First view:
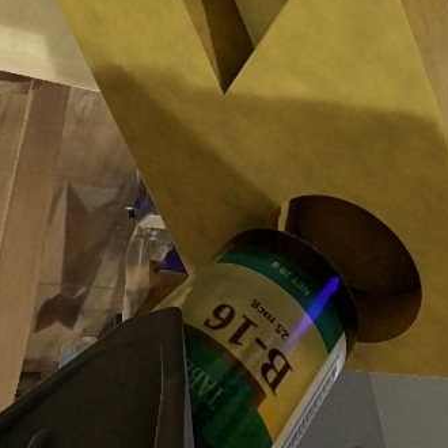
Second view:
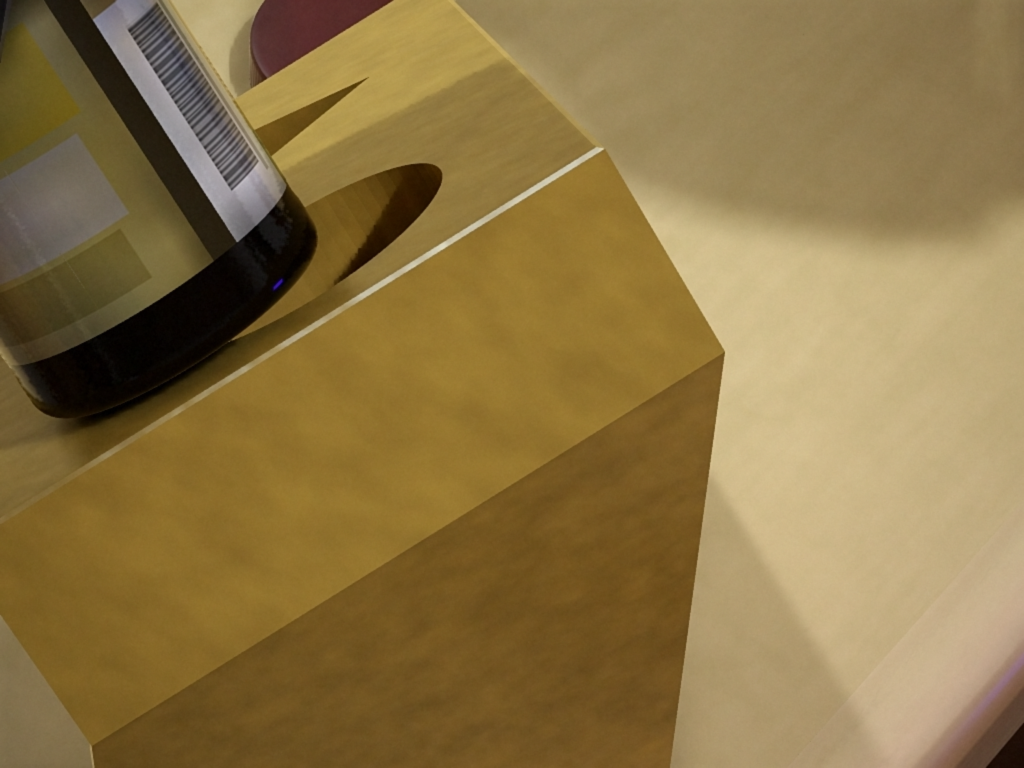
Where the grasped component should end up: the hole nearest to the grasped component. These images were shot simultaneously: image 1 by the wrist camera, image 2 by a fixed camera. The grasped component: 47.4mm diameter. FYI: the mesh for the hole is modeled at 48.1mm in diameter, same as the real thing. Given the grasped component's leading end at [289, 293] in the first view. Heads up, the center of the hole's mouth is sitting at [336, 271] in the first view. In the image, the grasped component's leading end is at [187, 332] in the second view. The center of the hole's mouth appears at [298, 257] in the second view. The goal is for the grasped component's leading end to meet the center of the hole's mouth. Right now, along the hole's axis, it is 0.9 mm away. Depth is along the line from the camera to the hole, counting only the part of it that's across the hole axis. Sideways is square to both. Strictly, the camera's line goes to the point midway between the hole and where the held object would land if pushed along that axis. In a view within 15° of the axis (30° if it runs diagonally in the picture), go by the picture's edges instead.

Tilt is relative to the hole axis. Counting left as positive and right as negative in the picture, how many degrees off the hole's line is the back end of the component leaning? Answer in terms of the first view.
2°
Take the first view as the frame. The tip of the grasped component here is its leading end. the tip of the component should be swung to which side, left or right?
left
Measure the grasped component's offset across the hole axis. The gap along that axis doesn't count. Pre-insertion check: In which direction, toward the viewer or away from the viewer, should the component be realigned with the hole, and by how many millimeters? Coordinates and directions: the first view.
Toward the viewer, 18.7 mm
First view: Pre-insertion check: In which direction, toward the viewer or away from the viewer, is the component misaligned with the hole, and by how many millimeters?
Away from the viewer, 18.7 mm
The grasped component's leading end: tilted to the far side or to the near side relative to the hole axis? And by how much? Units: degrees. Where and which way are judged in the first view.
Far side, 1 degree
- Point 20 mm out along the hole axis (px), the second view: [225, 141]
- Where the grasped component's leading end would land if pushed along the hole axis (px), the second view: [190, 337]
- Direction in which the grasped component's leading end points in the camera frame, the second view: [0.51, 0.81, 0.28]
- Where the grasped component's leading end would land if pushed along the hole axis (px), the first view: [290, 291]
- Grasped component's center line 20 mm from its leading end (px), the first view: [251, 339]
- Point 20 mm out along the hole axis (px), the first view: [303, 320]
